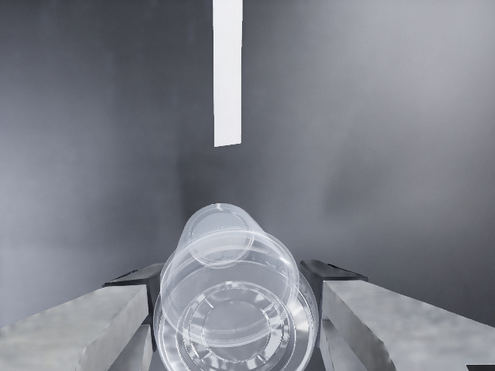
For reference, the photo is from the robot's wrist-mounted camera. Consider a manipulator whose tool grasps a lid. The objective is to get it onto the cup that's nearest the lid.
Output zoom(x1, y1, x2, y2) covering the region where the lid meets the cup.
zoom(120, 91, 400, 371)
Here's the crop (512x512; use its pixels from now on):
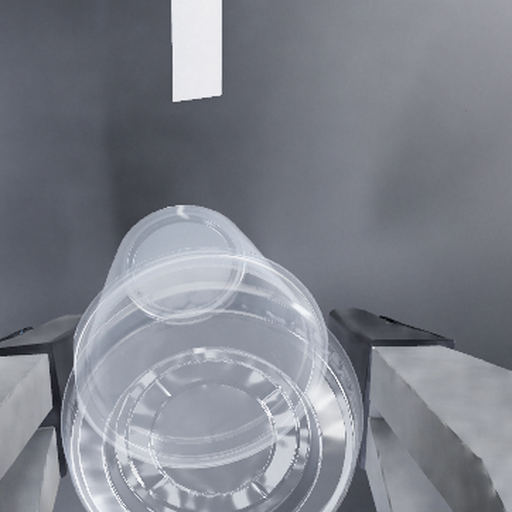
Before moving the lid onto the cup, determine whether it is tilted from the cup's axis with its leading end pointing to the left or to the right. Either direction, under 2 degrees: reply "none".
Right
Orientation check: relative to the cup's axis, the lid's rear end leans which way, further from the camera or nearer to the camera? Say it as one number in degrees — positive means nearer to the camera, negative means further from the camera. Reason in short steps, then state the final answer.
If it were straight, the lid would be seen about 39° from end-on
It's seen about 28° from end-on
Its rear end leans 39 - 28 = 11° nearer to the camera, so its leading end points further from the camera
Answer: 11
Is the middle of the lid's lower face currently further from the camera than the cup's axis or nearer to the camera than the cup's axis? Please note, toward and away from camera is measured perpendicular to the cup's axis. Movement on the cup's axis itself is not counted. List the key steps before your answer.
Leading end at [212, 424], cup at [202, 367]
Gap along the axis ≈ 11.8 mm
Pushed straight on, it lands at [204, 379]
Its miss has a component of 12.5 px further from the camera
Scale that way ≈ 4.95 px/mm
Offset = 12.5 / 4.95 = 2.5 mm
Answer: Further
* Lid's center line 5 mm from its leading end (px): [213, 440]
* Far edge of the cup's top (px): [221, 468]
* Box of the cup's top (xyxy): [67, 250, 330, 472]
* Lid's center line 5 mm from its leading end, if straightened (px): [216, 445]
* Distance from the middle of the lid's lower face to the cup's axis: 2.5 mm
